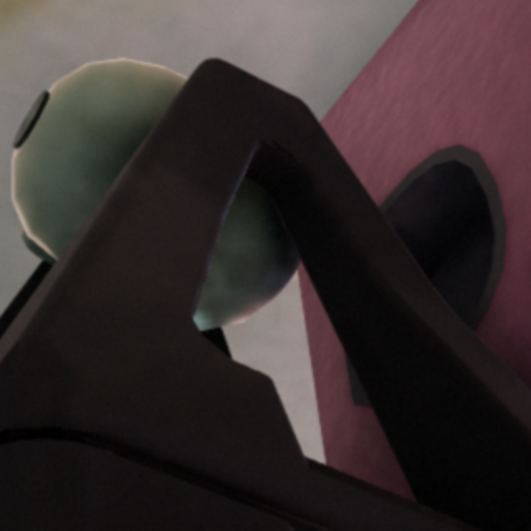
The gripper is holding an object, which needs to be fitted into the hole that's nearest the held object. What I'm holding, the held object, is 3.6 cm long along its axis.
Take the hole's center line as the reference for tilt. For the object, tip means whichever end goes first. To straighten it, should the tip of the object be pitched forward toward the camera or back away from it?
The tip should be pitched back away from the camera.

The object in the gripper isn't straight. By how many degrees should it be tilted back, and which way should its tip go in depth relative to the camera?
6°, tip away from the camera

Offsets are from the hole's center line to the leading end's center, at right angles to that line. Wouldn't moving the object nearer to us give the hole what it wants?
Yes
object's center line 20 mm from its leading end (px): (147, 185)
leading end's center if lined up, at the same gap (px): (328, 233)
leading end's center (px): (288, 265)

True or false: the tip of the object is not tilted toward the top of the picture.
True

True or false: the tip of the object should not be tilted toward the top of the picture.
False
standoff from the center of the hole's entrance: 12.5 mm
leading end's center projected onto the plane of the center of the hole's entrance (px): (372, 304)
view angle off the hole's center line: 59°

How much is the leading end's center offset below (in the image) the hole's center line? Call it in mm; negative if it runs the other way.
5.4

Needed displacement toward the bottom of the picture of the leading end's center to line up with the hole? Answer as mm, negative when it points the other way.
-5.4
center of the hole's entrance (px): (414, 274)
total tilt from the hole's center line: 8°
